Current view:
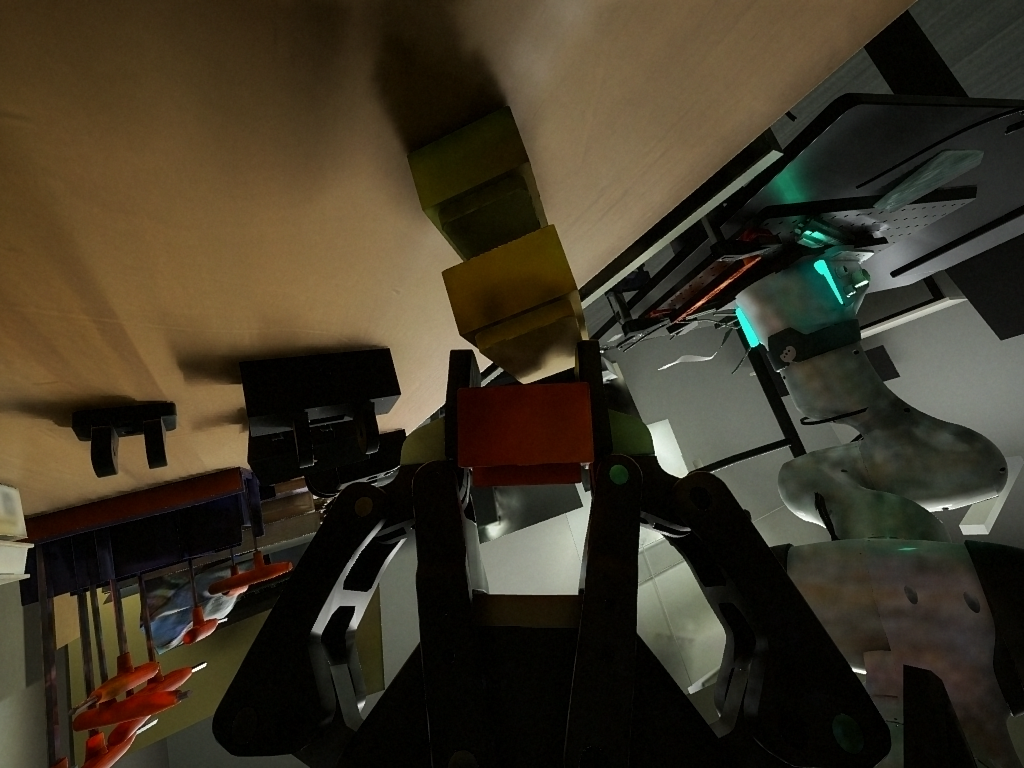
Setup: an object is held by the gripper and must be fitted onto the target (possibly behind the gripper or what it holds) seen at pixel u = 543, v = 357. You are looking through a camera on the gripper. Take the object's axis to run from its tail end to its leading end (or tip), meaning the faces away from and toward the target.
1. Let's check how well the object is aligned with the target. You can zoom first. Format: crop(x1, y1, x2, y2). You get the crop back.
crop(330, 170, 660, 500)
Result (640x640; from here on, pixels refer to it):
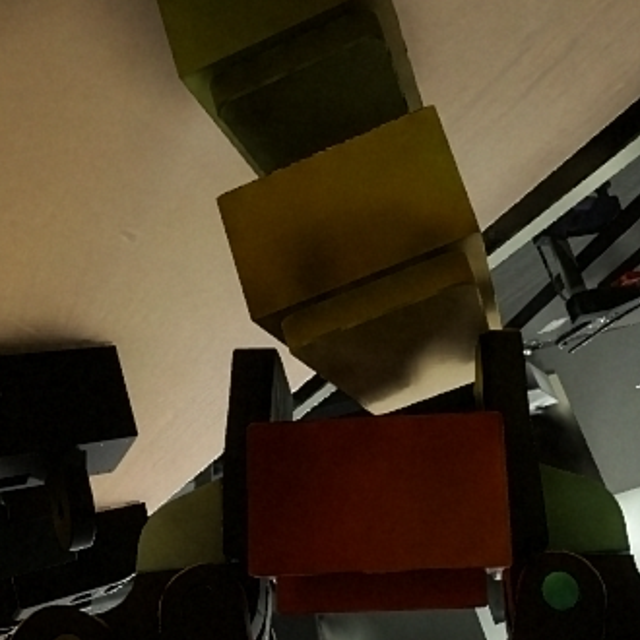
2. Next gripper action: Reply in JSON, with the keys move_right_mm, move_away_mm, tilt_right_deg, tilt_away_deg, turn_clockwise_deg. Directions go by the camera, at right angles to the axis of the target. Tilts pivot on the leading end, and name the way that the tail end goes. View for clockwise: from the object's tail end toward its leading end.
{"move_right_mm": 10.1, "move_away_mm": -1.0, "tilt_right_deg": 15, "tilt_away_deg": 2, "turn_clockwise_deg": -11}
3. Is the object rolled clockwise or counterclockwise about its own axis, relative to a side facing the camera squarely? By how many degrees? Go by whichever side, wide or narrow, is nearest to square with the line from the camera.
1 degree counterclockwise
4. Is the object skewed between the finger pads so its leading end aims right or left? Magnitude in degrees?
1 degree left
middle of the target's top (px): [414, 363]
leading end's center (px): [381, 458]
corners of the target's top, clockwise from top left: [282, 352], [477, 276], [503, 371], [375, 417]
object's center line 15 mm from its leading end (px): [385, 552]
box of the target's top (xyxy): [282, 276, 503, 417]
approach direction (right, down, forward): [-0.30, -0.93, 0.22]
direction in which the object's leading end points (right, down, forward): [-0.03, -0.97, 0.22]
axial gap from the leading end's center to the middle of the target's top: 13.2 mm
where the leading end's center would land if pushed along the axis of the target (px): [357, 384]
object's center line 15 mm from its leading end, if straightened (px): [409, 547]
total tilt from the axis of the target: 15 degrees
